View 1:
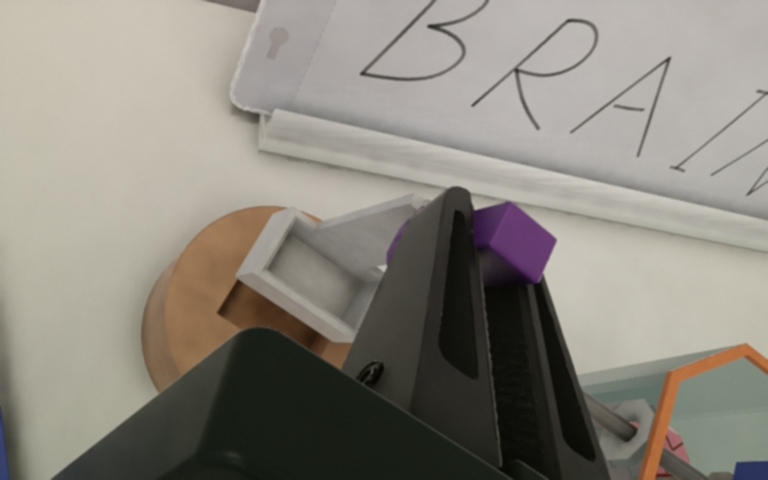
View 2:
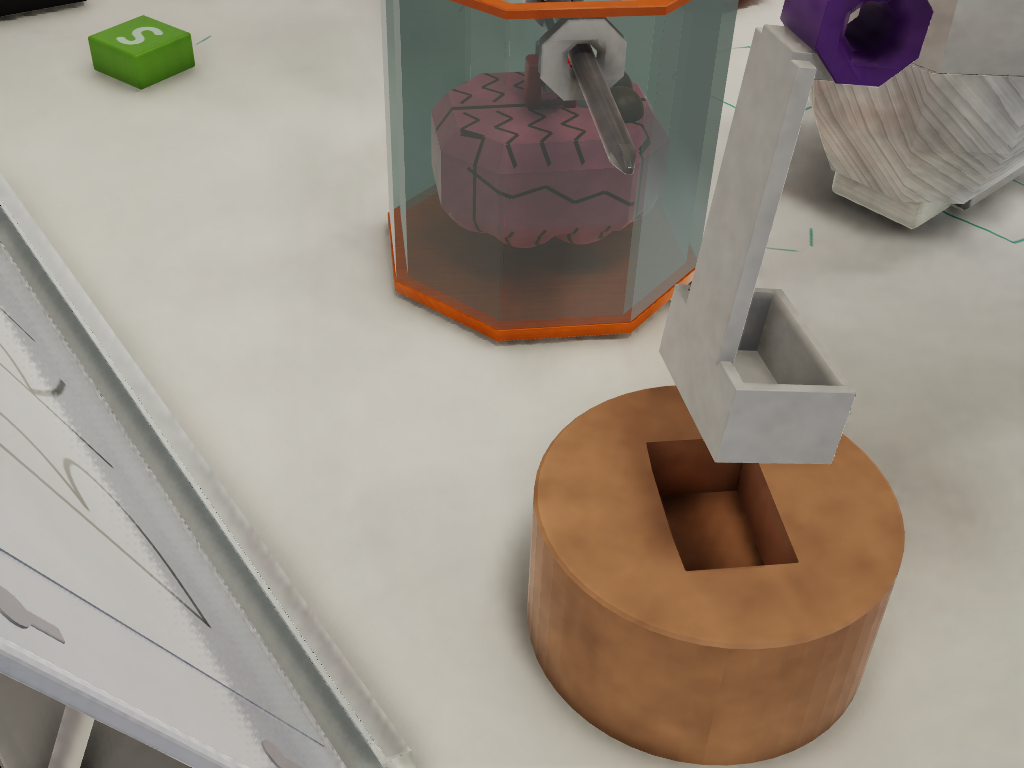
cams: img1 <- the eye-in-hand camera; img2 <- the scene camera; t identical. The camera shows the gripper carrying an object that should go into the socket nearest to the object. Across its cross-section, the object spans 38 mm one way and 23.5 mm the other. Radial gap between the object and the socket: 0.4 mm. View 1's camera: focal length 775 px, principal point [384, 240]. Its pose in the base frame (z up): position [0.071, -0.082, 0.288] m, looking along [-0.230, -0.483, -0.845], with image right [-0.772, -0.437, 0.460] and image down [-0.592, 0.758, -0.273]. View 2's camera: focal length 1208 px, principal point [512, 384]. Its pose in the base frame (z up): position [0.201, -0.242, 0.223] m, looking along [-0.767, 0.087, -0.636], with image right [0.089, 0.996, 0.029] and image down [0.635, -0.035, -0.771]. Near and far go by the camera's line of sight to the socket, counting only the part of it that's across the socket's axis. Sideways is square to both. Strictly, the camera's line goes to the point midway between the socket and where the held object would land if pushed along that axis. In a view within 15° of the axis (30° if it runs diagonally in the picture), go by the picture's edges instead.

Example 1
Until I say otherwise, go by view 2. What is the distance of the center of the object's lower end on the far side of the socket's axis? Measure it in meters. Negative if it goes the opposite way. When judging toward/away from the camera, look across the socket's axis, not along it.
-0.007
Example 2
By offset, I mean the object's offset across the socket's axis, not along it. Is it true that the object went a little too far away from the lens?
No
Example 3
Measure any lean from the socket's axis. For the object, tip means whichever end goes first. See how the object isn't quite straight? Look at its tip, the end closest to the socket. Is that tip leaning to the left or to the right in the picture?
Left
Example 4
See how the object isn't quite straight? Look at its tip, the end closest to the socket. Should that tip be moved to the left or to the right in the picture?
Right
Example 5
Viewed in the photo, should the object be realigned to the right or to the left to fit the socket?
Left
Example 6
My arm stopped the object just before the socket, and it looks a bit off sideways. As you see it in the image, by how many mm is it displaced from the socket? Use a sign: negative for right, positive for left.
-1 mm
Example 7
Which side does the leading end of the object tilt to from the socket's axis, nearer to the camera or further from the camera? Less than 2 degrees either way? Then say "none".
nearer
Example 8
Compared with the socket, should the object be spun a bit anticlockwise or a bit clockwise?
clockwise
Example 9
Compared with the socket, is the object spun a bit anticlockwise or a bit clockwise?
anticlockwise
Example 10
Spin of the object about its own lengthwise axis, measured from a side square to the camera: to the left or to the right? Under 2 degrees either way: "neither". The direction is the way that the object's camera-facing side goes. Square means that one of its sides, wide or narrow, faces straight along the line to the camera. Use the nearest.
right
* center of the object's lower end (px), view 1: [303, 278]
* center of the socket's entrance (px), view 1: [281, 314]
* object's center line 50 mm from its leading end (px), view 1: [382, 265]
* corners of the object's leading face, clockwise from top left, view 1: [272, 213], [367, 280], [334, 342], [234, 276]
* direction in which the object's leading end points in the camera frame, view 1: [-0.49, 0.11, 0.87]
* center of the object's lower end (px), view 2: [740, 405]
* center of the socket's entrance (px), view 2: [717, 499]
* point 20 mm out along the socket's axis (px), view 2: [730, 430]
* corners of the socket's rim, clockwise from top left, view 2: [643, 442], [747, 436], [799, 562], [682, 571]
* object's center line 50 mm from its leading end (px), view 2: [810, 165]
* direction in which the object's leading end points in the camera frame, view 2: [-0.14, 0.84, 0.53]
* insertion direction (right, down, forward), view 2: [-0.03, 0.77, 0.64]
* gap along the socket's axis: 0.032 m
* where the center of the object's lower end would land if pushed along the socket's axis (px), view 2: [717, 521]
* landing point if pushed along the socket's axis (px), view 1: [268, 300]
